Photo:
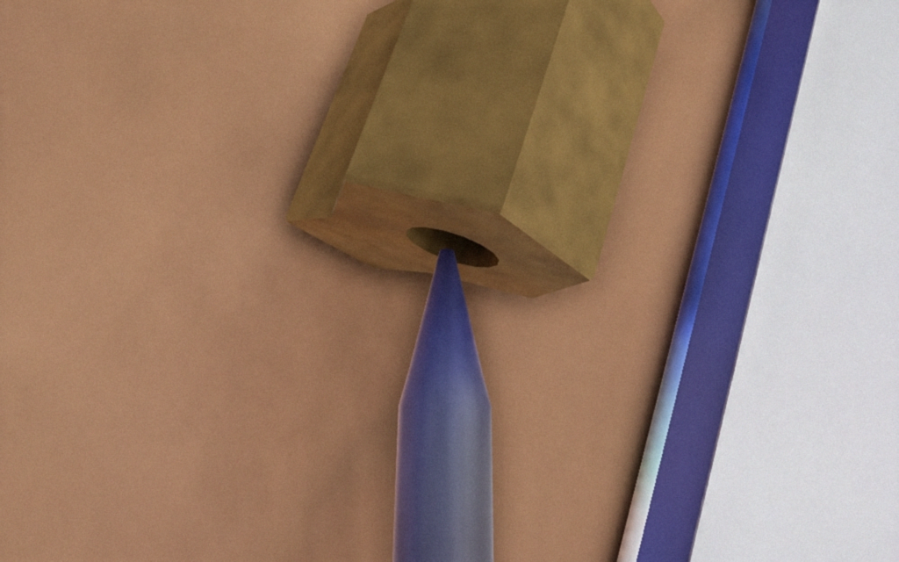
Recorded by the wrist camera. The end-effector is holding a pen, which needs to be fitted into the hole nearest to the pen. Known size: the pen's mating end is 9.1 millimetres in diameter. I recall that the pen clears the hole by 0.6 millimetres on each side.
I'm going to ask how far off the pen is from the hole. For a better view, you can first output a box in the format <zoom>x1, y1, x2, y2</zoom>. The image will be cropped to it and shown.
<zoom>150, 112, 600, 562</zoom>
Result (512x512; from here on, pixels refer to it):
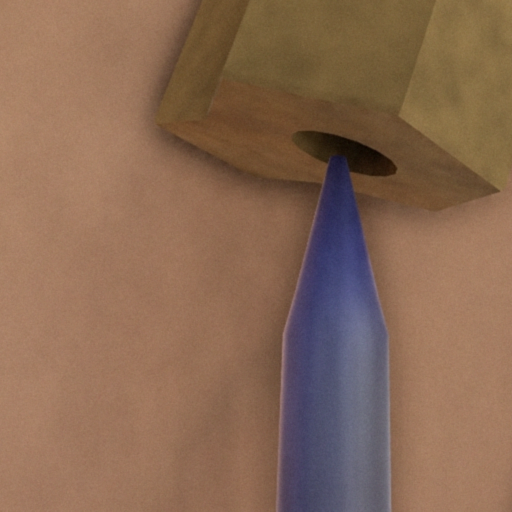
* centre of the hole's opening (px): [343, 154]
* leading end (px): [337, 157]
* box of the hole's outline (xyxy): [291, 130, 396, 176]
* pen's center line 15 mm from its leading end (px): [335, 324]
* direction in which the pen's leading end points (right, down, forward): [0.01, -0.98, 0.20]
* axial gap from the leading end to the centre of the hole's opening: 1 mm
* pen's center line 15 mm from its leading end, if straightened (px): [284, 316]
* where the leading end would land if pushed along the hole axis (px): [341, 148]

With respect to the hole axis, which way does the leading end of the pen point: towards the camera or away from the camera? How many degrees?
1 degree towards

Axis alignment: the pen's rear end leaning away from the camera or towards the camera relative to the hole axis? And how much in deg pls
1 degree away

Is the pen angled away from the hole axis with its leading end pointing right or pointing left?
left

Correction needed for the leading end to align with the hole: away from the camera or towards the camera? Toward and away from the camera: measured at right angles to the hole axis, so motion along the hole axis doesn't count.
away
